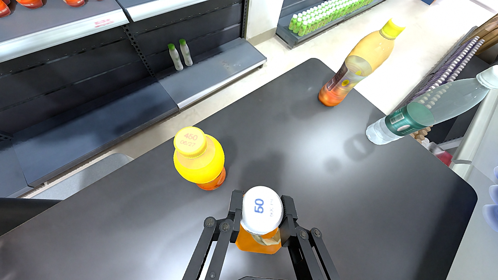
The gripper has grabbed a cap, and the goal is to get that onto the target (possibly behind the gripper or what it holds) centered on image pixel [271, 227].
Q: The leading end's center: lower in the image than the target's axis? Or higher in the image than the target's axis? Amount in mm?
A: higher, 12.0 mm
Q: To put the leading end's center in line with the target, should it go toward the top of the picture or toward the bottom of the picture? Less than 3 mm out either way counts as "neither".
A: down
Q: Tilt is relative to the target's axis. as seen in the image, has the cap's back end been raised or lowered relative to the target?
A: it's been raised.
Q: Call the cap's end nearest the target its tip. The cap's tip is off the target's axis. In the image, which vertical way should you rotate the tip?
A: Up
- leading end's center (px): [257, 212]
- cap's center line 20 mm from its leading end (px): [263, 206]
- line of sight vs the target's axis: 15.4 degrees
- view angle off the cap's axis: 16.8 degrees
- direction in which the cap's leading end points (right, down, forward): [-0.16, 0.59, 0.79]
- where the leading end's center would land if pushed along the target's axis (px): [255, 212]
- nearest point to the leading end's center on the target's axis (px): [274, 229]
